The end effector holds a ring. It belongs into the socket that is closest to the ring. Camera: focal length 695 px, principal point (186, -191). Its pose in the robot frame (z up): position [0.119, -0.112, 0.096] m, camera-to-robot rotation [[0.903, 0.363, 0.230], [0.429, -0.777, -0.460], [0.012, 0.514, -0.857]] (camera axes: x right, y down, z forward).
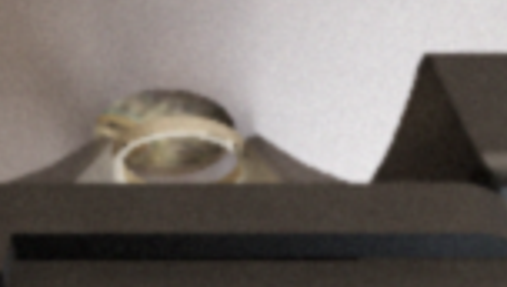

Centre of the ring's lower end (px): (180, 155)
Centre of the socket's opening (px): (165, 135)
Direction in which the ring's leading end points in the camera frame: [0.00, -0.56, 0.83]
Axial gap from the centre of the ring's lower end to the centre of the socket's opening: 1.6 mm
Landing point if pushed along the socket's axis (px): (180, 148)

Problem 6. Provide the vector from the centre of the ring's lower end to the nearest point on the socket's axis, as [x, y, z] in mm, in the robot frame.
[-5.1, 3.1, 0.0]

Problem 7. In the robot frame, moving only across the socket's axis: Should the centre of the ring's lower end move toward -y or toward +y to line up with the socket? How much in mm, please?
3.1 mm +y

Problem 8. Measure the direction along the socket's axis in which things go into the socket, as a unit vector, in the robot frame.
[0.00, 0.00, -1.00]

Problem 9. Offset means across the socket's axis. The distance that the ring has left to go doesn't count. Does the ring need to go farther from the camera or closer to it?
Closer to the camera, by 5.0 mm.

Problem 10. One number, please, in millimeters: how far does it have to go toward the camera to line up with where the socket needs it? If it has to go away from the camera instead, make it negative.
+5.0 mm
